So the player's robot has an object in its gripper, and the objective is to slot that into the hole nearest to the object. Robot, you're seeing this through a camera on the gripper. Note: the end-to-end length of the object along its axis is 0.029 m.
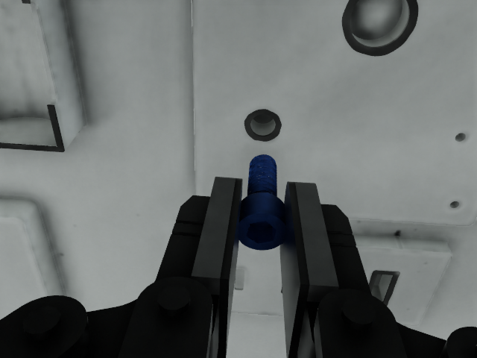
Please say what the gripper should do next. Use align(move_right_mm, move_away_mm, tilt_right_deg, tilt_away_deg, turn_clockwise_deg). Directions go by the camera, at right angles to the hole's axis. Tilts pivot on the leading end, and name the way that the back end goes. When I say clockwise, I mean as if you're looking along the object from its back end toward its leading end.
align(-0.2, 0.2, 0, -2, 0)

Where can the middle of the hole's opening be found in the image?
[262, 125]

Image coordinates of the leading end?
[263, 165]

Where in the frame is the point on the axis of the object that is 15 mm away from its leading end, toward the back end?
[262, 197]

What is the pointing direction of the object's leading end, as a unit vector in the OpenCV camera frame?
[0.06, -0.60, 0.80]

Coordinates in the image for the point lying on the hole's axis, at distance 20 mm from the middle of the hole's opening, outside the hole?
[262, 155]

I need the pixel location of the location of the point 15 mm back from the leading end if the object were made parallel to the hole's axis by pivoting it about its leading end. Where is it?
[262, 196]

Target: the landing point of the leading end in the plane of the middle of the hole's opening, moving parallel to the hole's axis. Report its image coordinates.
[263, 125]
